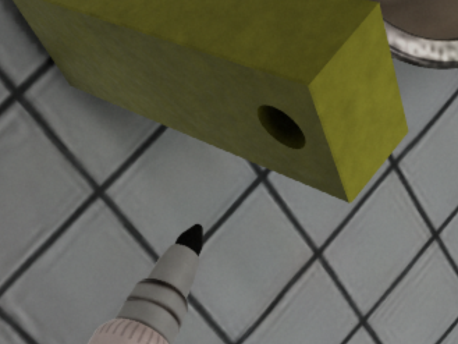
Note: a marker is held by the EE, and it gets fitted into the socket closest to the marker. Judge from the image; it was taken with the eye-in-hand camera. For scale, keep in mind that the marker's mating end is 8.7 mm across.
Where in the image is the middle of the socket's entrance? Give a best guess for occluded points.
x=281, y=127
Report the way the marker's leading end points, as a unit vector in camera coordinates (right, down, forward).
[0.39, -0.78, 0.49]
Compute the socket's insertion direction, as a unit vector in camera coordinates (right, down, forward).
[0.63, -0.75, 0.20]
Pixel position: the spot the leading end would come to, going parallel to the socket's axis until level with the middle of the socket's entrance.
x=279, y=131
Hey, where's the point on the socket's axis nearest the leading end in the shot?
x=200, y=222
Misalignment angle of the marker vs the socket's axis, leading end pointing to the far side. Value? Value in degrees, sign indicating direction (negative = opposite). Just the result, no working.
19
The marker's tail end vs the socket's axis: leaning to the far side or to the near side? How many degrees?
19° to the near side
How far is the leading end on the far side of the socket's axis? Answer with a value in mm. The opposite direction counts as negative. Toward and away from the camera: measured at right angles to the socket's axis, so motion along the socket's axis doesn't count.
2.2
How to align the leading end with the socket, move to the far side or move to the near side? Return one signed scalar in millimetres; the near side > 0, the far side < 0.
2.2
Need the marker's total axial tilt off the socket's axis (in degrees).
22
